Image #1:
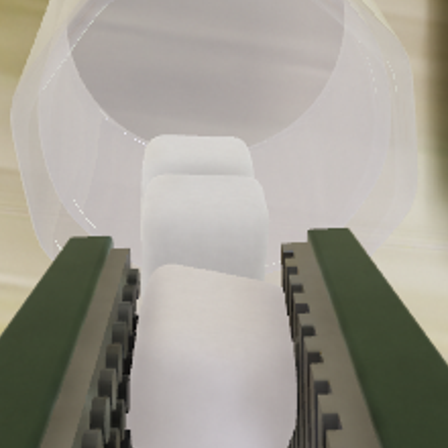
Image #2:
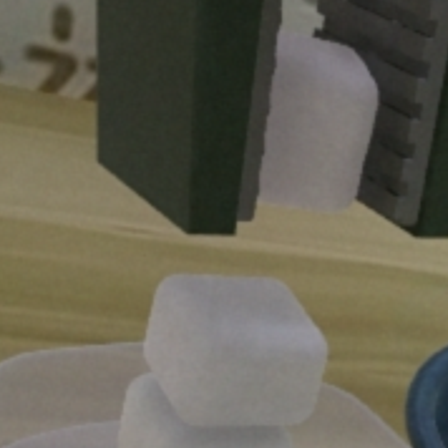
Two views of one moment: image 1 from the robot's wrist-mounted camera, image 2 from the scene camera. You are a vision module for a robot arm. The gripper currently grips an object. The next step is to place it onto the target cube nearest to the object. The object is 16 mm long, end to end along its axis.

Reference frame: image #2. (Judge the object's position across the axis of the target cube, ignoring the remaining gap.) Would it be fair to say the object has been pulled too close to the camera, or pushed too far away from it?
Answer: pushed
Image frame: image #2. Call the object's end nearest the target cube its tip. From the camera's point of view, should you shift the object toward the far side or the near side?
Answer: The near side
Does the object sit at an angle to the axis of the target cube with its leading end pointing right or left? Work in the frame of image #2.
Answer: right
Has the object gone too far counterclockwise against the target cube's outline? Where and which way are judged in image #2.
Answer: No
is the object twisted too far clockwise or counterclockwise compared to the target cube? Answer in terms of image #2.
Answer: clockwise
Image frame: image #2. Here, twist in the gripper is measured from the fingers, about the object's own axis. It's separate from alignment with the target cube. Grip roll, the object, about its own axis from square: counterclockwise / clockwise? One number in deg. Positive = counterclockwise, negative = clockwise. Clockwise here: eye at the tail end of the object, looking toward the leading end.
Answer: -15
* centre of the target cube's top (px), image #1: [205, 268]
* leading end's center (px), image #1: [213, 315]
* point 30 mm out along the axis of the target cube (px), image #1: [212, 445]
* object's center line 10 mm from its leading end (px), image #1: [214, 373]
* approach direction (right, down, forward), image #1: [-0.05, -0.30, 0.95]
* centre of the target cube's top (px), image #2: [247, 302]
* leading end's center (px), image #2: [270, 189]
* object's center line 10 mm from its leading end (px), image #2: [288, 103]
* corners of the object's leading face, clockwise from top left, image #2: [189, 155], [327, 177], [353, 224], [207, 202]
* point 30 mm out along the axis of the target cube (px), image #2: [310, 49]
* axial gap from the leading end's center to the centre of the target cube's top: 13 mm
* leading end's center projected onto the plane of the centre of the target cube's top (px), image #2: [245, 292]
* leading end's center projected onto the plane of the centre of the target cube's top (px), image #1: [210, 253]
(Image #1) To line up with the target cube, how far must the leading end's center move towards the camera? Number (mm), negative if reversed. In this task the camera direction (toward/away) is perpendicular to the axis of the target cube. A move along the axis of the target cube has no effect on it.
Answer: -2
